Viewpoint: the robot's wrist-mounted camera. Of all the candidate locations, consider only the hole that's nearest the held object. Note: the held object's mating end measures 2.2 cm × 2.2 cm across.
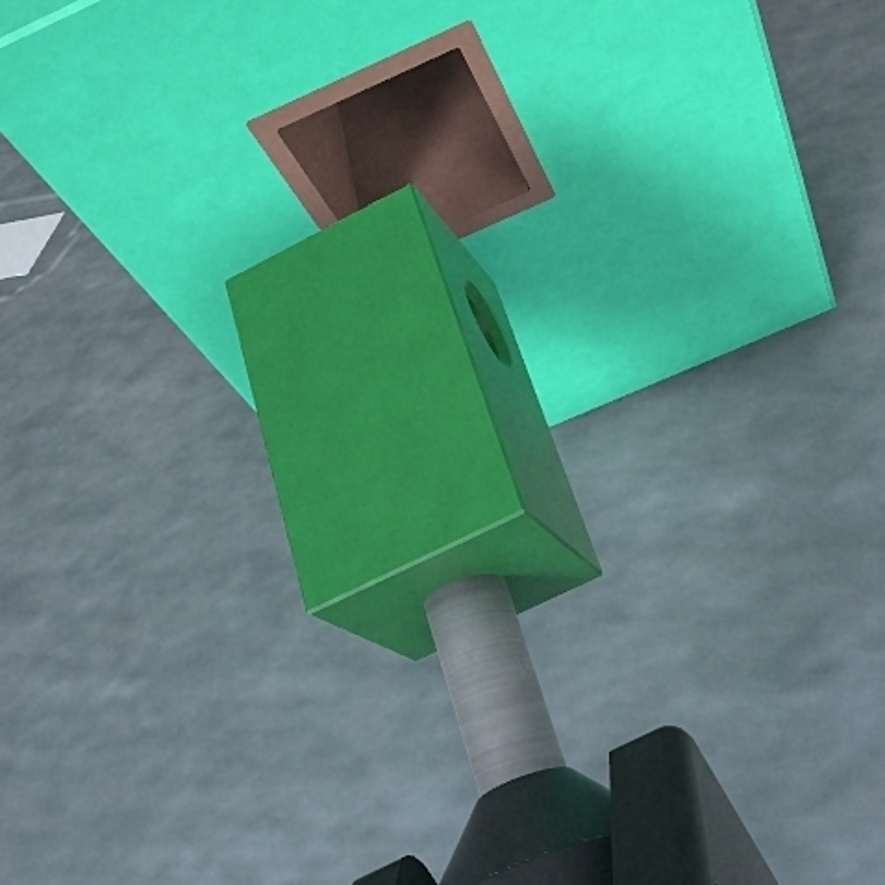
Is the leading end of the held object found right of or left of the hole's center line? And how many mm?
left, 7.6 mm
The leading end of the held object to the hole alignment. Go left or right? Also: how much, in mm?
right, 7.6 mm
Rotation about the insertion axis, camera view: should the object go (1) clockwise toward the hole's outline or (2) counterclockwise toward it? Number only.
1
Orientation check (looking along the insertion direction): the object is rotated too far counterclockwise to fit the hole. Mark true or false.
True
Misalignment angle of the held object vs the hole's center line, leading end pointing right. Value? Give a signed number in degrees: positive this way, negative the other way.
-5
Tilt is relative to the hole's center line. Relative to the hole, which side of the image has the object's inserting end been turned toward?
Left
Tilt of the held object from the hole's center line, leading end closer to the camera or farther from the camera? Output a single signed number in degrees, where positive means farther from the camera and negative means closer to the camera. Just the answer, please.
-12
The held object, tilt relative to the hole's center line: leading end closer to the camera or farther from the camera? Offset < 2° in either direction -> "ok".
closer
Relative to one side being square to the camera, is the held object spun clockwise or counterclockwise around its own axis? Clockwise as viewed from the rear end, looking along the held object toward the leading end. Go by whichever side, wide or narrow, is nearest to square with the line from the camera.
counterclockwise
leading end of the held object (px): (366, 280)
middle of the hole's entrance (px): (409, 162)
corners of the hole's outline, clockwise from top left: (275, 130), (459, 46), (531, 190), (366, 263)
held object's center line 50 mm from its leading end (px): (502, 712)
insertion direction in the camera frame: [-0.24, -0.73, 0.64]
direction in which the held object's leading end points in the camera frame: [-0.32, -0.83, 0.46]
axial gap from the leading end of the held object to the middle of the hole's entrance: 19.2 mm
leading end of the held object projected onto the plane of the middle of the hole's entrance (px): (346, 173)
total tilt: 13°
